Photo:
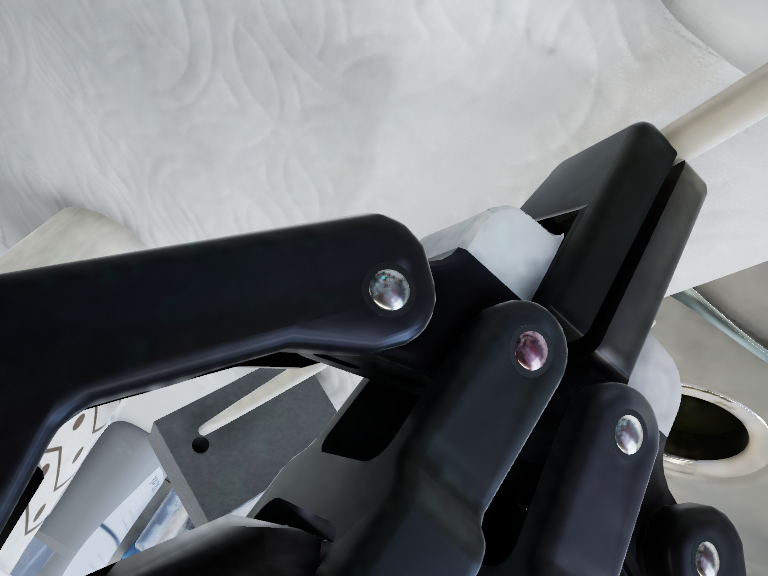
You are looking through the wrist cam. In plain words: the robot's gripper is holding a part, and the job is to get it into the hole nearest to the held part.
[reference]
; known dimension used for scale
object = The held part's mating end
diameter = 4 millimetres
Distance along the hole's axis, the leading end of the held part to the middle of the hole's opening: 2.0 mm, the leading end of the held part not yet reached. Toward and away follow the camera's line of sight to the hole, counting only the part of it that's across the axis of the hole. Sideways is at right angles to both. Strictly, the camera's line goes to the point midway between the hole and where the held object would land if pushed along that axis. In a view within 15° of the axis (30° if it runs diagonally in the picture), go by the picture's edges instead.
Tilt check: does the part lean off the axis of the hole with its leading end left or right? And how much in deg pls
left, 13 degrees

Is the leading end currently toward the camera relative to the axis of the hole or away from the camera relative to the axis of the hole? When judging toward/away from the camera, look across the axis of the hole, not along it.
away

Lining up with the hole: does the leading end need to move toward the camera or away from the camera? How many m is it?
toward, 0.0040 m

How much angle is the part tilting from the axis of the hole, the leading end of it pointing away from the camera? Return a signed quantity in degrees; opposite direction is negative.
-6

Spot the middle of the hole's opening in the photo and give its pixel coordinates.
[200, 444]

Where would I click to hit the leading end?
[202, 430]

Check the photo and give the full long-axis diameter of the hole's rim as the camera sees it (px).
17 px

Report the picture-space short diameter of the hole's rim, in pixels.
17 px

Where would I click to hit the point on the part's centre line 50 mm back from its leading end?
[268, 390]

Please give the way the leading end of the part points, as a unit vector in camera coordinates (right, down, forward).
[-0.58, 0.39, 0.71]

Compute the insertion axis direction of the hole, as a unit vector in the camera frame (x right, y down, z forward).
[-0.37, 0.44, 0.82]

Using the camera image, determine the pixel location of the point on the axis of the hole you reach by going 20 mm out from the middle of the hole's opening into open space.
[209, 429]

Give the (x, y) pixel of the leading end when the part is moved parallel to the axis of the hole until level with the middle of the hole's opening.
[201, 432]

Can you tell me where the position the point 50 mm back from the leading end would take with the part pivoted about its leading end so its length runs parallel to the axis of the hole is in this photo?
[227, 385]

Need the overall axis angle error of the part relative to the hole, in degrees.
14 degrees
